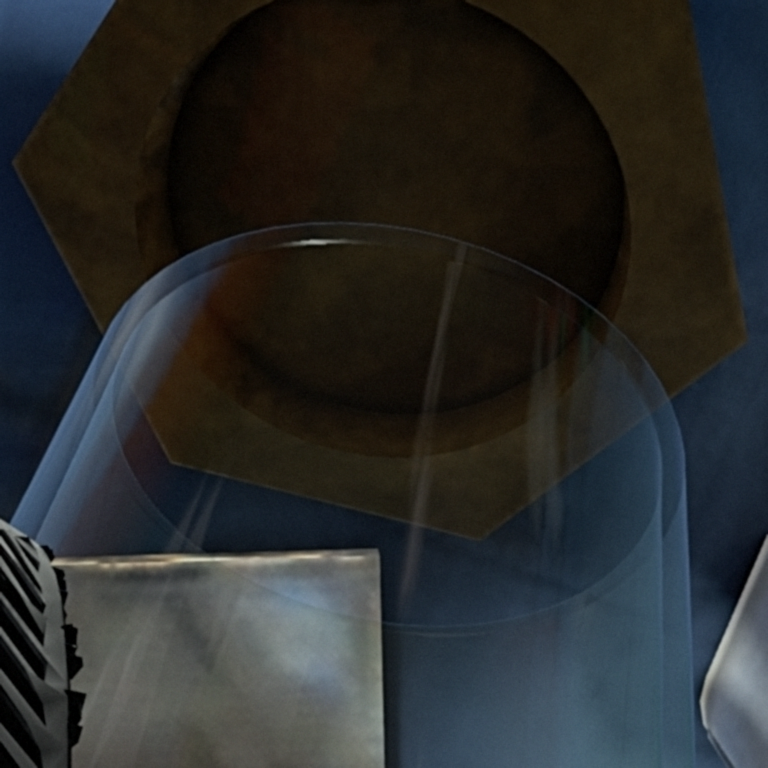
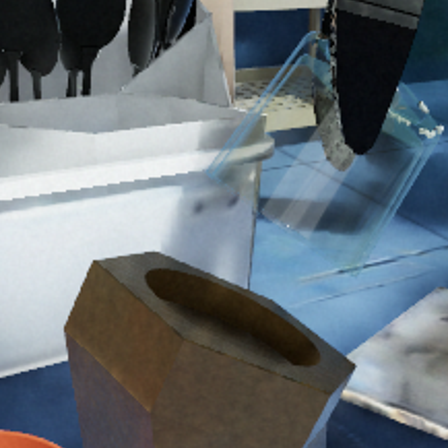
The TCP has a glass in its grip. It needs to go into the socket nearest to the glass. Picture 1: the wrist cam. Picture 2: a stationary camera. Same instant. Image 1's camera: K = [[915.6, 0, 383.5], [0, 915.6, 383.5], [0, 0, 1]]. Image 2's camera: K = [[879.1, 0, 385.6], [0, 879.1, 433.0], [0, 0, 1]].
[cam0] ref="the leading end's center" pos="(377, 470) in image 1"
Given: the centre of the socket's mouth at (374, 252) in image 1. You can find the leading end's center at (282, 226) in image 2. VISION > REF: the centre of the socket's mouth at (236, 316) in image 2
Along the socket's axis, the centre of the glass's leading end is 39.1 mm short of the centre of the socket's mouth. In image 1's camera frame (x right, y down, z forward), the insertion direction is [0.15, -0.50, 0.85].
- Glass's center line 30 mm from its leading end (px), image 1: (328, 686)
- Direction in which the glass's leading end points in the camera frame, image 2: [-0.57, 0.82, 0.09]
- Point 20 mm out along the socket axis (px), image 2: (257, 273)

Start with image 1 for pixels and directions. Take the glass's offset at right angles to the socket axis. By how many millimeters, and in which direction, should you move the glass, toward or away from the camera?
10.6 mm toward the camera

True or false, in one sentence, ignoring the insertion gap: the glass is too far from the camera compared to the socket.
True, it is too far from the camera.

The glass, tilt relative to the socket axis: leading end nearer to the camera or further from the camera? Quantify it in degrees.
Nearer, 12.3°

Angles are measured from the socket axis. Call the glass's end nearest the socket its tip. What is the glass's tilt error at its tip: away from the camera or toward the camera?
The tip is off by 12.3° toward the camera.
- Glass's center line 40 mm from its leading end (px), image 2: (336, 144)
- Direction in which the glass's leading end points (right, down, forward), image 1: [0.17, -0.68, 0.72]
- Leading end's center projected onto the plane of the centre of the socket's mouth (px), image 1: (416, 330)
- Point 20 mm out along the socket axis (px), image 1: (350, 307)
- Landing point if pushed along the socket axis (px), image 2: (241, 309)

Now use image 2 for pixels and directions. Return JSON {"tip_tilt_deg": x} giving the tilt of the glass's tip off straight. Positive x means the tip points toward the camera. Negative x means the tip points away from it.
{"tip_tilt_deg": 10.3}

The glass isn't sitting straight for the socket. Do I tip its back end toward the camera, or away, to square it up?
Toward
